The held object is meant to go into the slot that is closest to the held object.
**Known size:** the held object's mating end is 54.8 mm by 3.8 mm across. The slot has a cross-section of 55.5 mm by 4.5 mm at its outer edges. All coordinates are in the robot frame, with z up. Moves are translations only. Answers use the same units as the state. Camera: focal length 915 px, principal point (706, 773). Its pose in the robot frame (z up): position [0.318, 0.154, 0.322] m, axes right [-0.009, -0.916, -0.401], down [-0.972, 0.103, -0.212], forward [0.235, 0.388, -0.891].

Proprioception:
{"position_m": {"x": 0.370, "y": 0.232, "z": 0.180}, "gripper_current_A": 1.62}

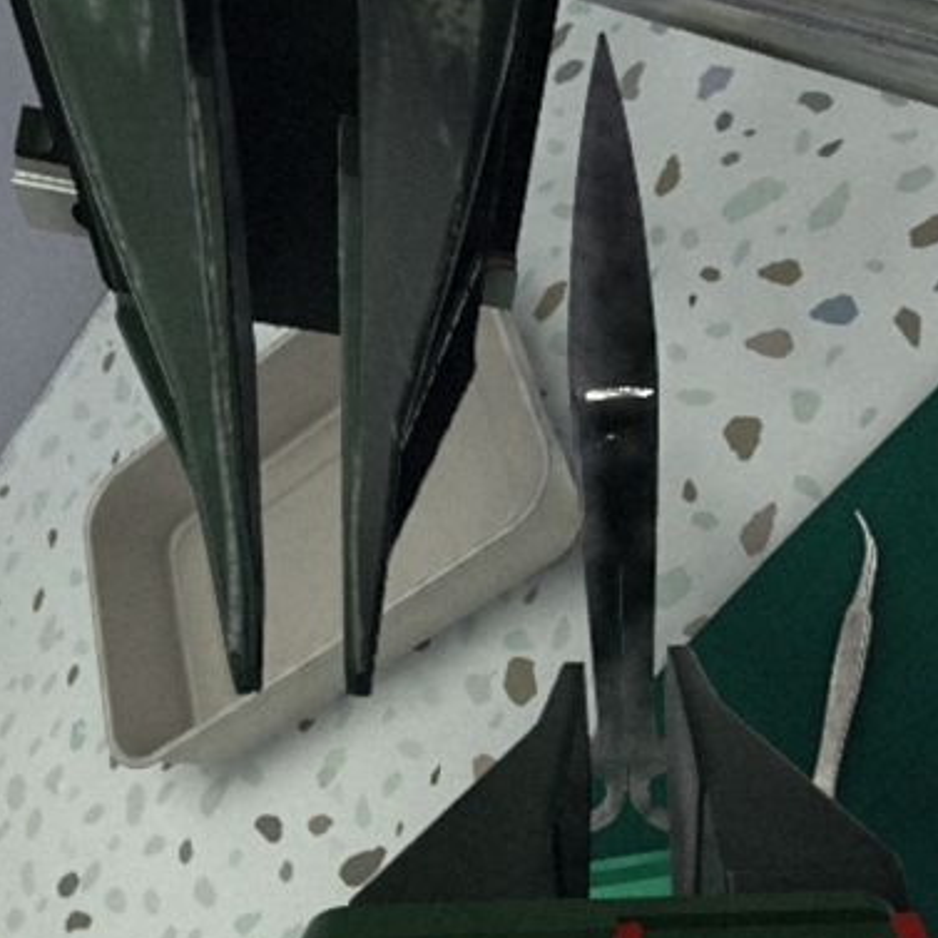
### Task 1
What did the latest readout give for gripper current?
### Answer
1.62 A
